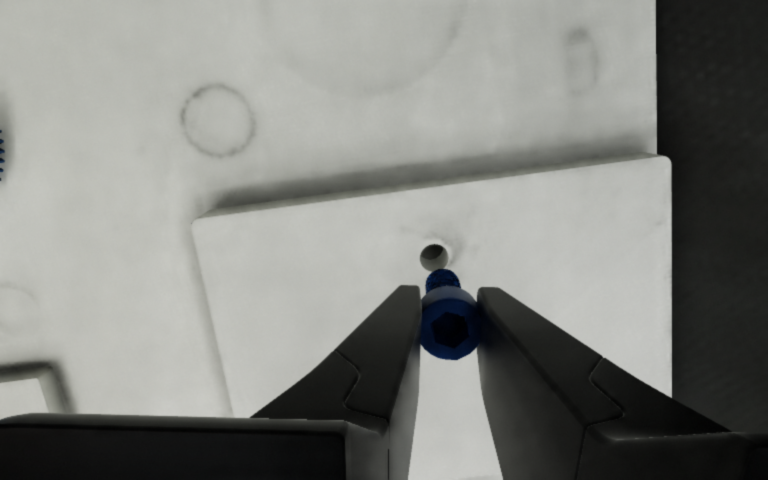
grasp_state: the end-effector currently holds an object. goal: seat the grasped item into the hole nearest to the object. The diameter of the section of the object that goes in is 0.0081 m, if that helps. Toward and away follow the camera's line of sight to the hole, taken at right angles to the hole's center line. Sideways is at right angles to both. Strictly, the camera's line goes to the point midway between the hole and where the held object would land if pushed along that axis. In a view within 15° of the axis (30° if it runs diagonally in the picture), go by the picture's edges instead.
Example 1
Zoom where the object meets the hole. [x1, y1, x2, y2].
[330, 190, 500, 360]
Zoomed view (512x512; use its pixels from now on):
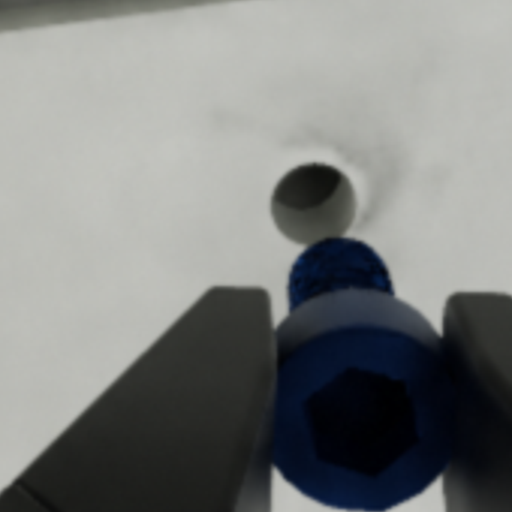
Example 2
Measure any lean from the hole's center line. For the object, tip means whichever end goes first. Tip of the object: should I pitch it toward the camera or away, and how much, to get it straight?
Toward, 2°
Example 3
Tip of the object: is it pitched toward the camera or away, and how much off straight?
Away, 2°
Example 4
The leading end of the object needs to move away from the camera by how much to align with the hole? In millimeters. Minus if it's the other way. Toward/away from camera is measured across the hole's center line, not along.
6.5
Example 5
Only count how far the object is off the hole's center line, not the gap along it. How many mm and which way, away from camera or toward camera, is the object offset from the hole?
6.5 mm toward the camera.
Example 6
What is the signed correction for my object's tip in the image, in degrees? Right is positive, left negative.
-3°
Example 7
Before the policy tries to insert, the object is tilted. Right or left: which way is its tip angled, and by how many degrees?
Right, 3 degrees
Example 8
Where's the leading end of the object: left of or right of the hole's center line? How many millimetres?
Left, 0.3 mm
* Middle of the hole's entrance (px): (314, 205)
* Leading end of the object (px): (338, 284)
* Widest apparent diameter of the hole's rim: 85 px
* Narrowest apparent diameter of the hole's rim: 81 px
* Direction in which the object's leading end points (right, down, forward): [0.05, -0.23, 0.97]
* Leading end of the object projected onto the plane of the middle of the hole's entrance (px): (290, 150)
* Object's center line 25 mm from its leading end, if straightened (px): (382, 410)
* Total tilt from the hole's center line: 4°
